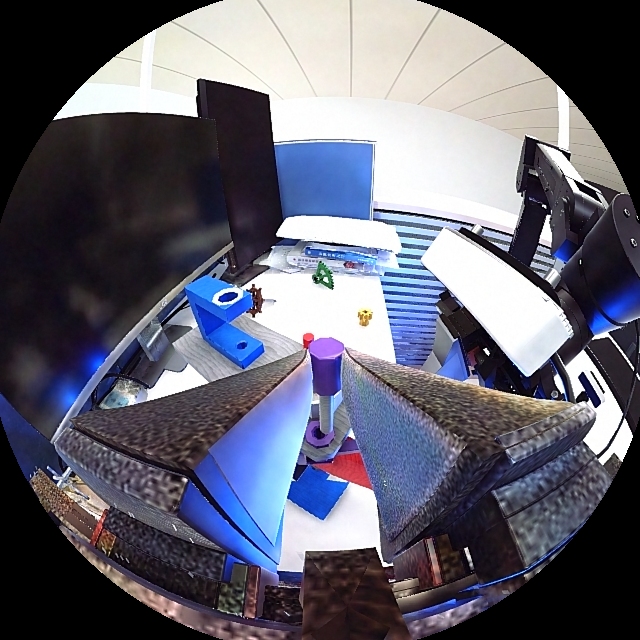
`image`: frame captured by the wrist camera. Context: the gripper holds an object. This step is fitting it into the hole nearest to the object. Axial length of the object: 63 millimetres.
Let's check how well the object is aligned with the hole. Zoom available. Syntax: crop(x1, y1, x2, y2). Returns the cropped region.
crop(260, 370, 360, 470)
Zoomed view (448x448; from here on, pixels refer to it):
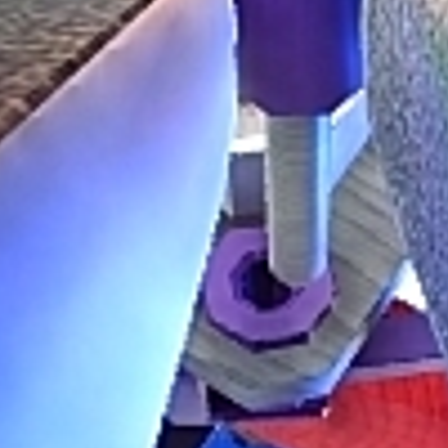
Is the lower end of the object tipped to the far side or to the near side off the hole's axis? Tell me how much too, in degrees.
5° to the near side
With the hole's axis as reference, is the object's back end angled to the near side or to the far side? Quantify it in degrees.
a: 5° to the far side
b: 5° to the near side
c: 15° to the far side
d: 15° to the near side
a
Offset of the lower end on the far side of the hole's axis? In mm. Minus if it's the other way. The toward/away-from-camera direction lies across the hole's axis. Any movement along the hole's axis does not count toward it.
-4
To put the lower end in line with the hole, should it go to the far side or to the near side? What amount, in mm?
4 mm to the far side
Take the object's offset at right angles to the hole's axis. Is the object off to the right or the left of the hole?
It's off to the right.
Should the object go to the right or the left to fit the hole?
It should go to the left.
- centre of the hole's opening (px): [267, 280]
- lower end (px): [297, 275]
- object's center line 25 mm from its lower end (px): [297, 163]
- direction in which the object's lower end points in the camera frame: [0.02, 0.84, 0.54]
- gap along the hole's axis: 10 mm
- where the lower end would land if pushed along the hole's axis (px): [296, 303]
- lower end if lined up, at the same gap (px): [266, 250]
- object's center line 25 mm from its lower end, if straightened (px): [300, 180]
